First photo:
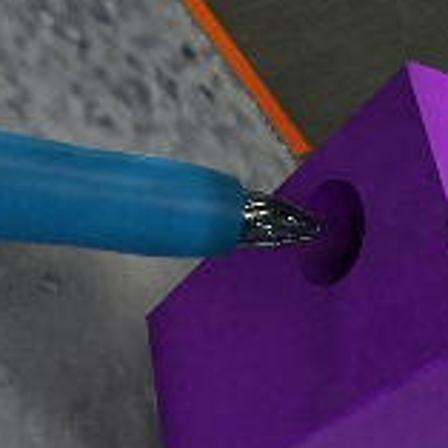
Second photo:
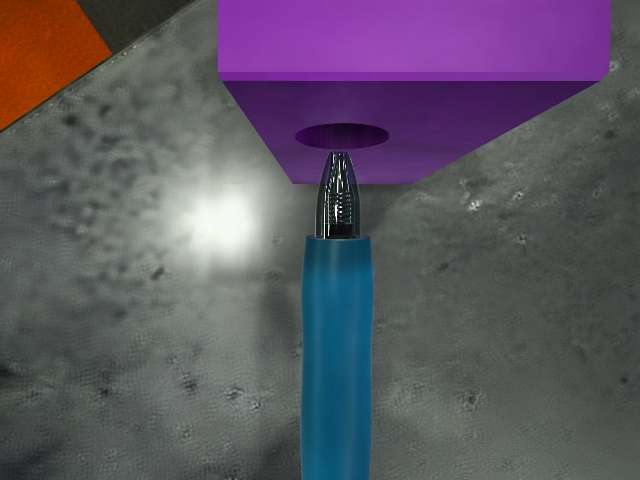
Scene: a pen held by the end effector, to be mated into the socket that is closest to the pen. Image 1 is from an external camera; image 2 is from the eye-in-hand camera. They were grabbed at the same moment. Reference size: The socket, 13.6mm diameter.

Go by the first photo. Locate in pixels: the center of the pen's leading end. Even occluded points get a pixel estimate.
(314, 228)
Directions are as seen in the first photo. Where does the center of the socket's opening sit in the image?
(328, 233)
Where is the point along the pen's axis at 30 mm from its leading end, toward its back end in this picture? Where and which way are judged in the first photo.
(74, 196)
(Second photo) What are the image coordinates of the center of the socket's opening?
(341, 138)
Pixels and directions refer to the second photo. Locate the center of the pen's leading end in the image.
(338, 152)
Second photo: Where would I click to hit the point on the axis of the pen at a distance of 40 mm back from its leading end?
(337, 411)
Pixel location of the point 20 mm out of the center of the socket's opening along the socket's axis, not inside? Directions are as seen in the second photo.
(340, 276)
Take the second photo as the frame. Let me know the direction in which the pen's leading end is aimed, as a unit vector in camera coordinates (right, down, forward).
[0.00, -0.99, -0.11]
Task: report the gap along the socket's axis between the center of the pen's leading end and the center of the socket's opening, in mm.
2.1 mm
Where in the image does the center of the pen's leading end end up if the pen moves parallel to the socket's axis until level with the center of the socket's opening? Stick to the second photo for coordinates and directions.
(338, 138)
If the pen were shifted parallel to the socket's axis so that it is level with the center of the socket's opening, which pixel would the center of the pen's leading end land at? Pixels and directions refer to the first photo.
(327, 230)
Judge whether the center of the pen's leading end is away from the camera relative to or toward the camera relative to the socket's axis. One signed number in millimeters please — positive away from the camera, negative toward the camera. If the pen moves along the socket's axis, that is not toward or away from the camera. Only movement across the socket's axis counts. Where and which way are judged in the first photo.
0.3
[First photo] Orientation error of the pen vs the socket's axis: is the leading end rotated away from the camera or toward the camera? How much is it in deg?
Toward, 4°
